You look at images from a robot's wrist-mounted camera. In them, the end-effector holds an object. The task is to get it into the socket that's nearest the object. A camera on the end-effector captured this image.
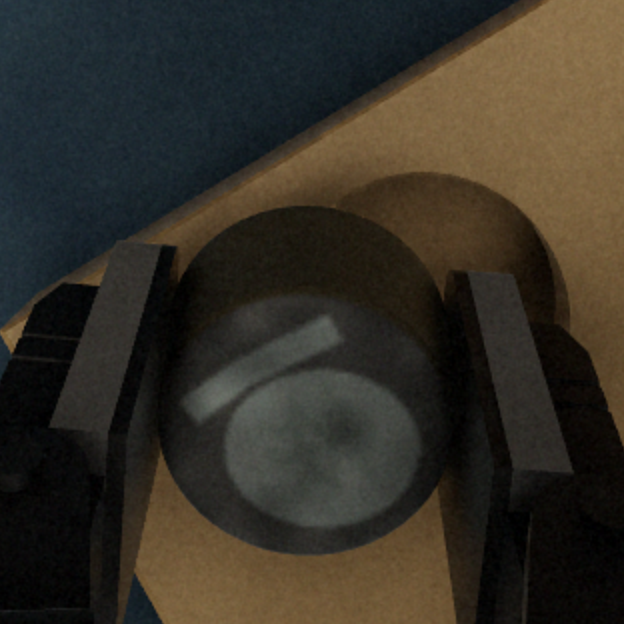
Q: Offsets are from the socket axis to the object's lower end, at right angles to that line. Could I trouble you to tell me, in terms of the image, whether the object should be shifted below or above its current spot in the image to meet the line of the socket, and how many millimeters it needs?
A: Below, 1.4 mm
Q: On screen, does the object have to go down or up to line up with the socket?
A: Down
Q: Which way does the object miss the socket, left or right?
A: left
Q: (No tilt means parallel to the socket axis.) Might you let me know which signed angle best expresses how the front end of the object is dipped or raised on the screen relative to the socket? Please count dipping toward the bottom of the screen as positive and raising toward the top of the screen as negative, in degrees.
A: -17°
